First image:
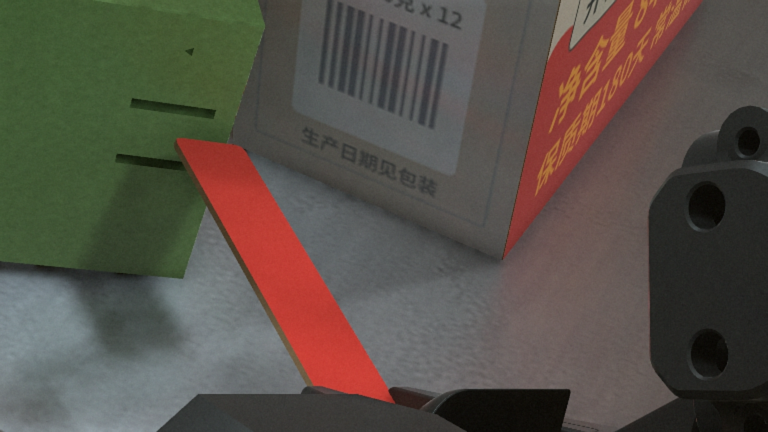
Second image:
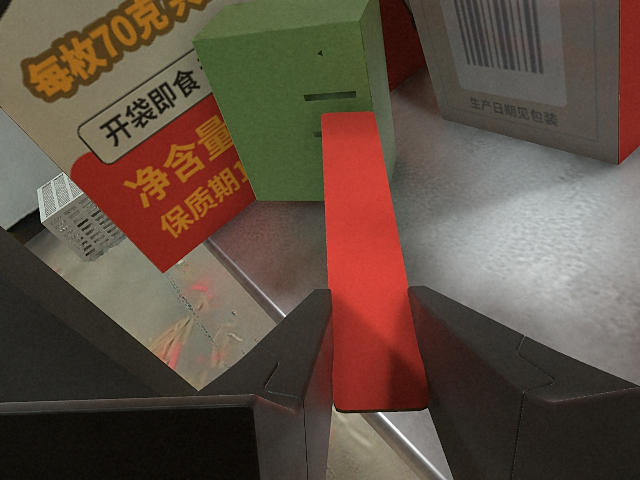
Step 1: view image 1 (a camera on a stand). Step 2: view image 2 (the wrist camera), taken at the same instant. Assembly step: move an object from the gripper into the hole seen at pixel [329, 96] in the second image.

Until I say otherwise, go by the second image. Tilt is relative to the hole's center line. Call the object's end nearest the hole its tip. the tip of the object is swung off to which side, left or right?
left
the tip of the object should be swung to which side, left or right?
right
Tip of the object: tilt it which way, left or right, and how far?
14.2° to the right
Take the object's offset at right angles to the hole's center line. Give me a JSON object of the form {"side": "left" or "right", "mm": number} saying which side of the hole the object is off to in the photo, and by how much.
{"side": "right", "mm": 8}
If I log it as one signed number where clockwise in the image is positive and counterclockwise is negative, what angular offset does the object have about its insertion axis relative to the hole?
10.9°
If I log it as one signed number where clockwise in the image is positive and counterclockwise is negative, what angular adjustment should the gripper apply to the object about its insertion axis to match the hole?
-10.9°
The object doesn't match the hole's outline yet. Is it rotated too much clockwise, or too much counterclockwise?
It's rotated too much clockwise.
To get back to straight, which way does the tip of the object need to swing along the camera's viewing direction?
Toward the camera
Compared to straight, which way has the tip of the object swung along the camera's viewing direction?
Away from the camera
